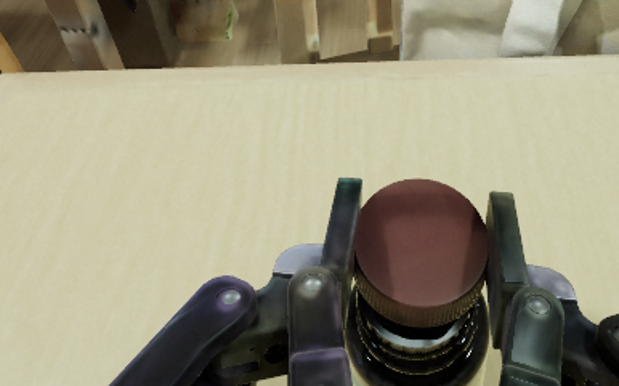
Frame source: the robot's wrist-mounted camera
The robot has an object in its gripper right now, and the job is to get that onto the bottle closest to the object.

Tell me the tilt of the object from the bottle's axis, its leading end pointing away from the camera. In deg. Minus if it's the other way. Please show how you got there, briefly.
Leading end at [418, 255]
10 mm back along its center line: [421, 238]
If it were straight, that would be at [418, 237]
The difference has a component of 0.7 px nearer to the camera
At about 3.17 px/mm, that's 0.7 / 3.17 = 0.2 mm
Its top leans asin(0.2 / 10) = 1° that way, so its leading end points further from the camera
Final answer: 1
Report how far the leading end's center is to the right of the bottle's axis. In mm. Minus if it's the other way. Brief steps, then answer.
Leading end at [418, 255], bottle at [415, 284]
Gap along the axis ≈ 3.3 mm
Pushed straight on, it lands at [418, 261]
Its miss has a component of 3.2 px to the right
Scale that way ≈ 3.3 px/mm
Offset = 3.2 / 3.3 = 1.0 mm
Final answer: 1.0
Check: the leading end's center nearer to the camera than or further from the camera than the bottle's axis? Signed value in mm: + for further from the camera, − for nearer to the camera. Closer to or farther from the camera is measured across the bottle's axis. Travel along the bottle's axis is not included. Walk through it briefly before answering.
Leading end at [418, 255], bottle at [415, 284]
Gap along the axis ≈ 3.3 mm
Pushed straight on, it lands at [418, 261]
Its miss has a component of 22.9 px further from the camera
Scale that way ≈ 3.23 px/mm
Offset = 22.9 / 3.23 = 7.1 mm
Final answer: 7.1
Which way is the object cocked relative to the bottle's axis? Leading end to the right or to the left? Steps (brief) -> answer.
Leading end at [418, 255]
10 mm back along its center line: [421, 238]
If it were straight, that would be at [418, 237]
The difference has a component of 2.4 px to the right
At about 3.4 px/mm, that's 2.4 / 3.4 = 0.7 mm
Its top leans asin(0.7 / 10) = 4° that way, so its leading end points to the left
Final answer: Left
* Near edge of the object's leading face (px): [419, 328]
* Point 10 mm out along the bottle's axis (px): [415, 266]
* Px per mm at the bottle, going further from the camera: 3.3
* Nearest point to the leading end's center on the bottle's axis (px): [415, 278]
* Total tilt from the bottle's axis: 4°
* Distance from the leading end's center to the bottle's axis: 7.2 mm
